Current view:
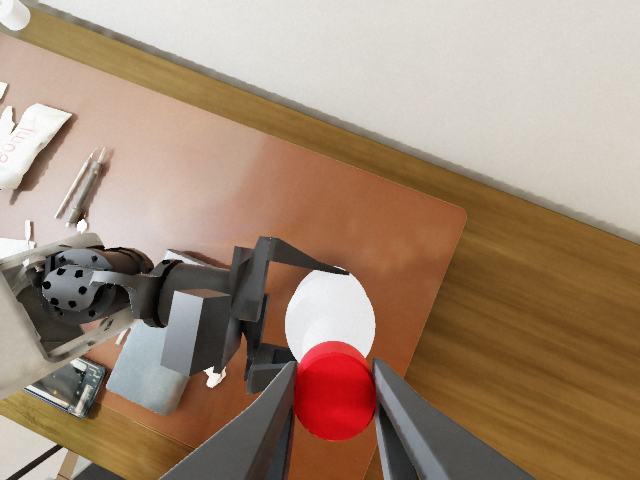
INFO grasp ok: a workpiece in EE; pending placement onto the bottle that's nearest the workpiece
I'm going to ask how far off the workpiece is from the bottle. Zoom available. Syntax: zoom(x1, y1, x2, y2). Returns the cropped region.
zoom(240, 310, 410, 480)
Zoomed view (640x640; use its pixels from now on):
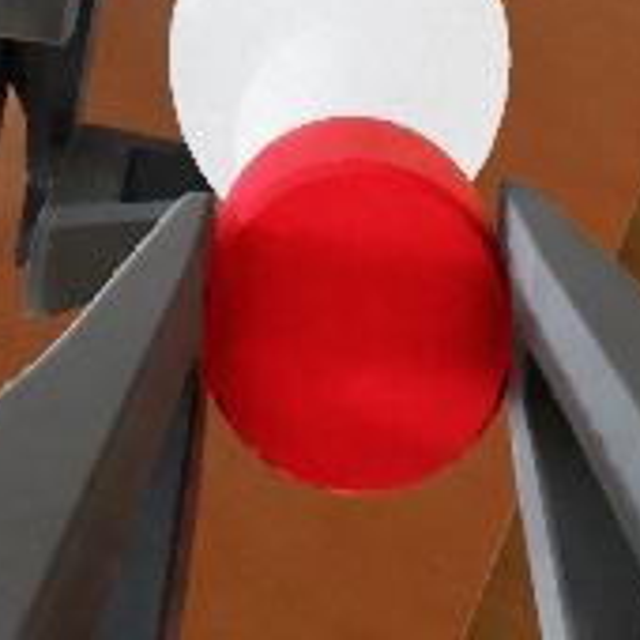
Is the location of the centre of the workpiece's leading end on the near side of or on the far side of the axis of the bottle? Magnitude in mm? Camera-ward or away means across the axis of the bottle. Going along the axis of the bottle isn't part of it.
Near side, 3.7 mm
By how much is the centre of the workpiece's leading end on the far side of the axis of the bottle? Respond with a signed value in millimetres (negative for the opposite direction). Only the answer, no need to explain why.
-3.7
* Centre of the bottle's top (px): [336, 208]
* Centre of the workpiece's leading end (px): [352, 260]
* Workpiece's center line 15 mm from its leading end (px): [357, 327]
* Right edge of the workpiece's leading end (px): [495, 261]
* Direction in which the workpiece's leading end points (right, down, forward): [0.02, 0.09, 1.00]
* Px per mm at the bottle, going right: 7.5
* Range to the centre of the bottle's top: 14.9 cm
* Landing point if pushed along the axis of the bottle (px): [351, 179]
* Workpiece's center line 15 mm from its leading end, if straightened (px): [354, 330]
